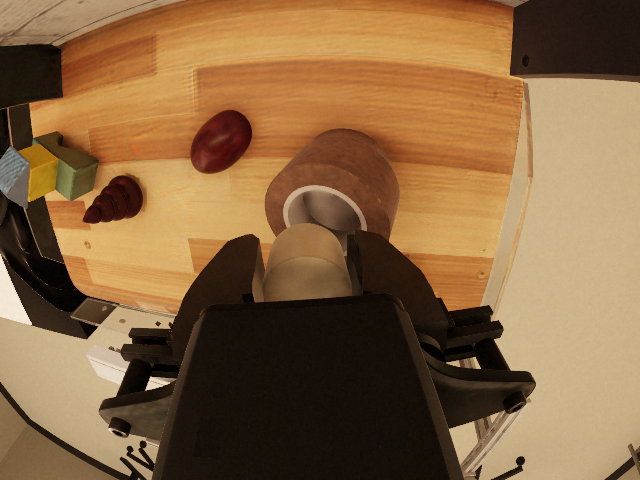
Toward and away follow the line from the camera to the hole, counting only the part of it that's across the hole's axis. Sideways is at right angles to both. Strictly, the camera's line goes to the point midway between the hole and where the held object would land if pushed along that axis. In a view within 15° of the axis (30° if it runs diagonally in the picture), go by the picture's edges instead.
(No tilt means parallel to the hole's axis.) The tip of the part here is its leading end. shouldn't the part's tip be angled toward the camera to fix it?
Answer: yes
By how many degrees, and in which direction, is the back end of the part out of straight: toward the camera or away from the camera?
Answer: 27°, toward the camera
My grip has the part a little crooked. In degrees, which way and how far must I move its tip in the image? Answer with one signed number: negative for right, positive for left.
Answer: -12°
